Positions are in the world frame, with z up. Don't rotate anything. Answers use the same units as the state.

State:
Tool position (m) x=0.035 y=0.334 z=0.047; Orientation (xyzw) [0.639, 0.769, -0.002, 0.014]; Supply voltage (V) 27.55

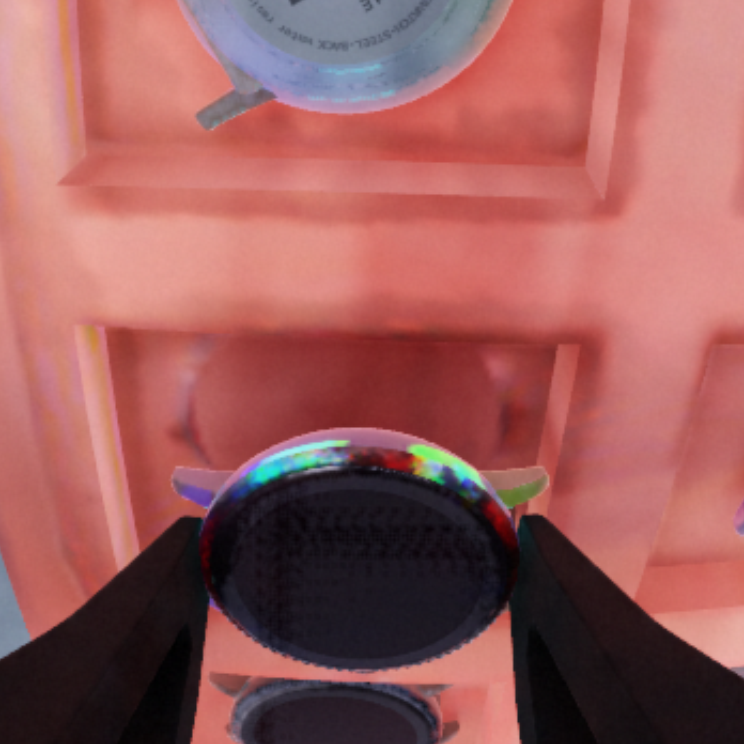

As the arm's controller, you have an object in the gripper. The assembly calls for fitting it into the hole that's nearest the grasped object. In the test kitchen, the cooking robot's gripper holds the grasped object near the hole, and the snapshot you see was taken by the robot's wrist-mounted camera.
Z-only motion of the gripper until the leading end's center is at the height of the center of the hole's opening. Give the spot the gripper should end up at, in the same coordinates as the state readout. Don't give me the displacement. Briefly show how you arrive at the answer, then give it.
Now at x=0.035 y=0.334 z=0.047
Move by x=0.000 y=0.000 z=-0.006
x: 0.035 + 0.000 = 0.035
y: 0.334 + 0.000 = 0.334
z: 0.047 - 0.006 = 0.041
Answer: x=0.035 y=0.334 z=0.041
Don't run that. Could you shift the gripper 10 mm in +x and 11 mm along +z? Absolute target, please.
x=0.045 y=0.334 z=0.058
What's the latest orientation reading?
[0.639, 0.769, -0.002, 0.014]
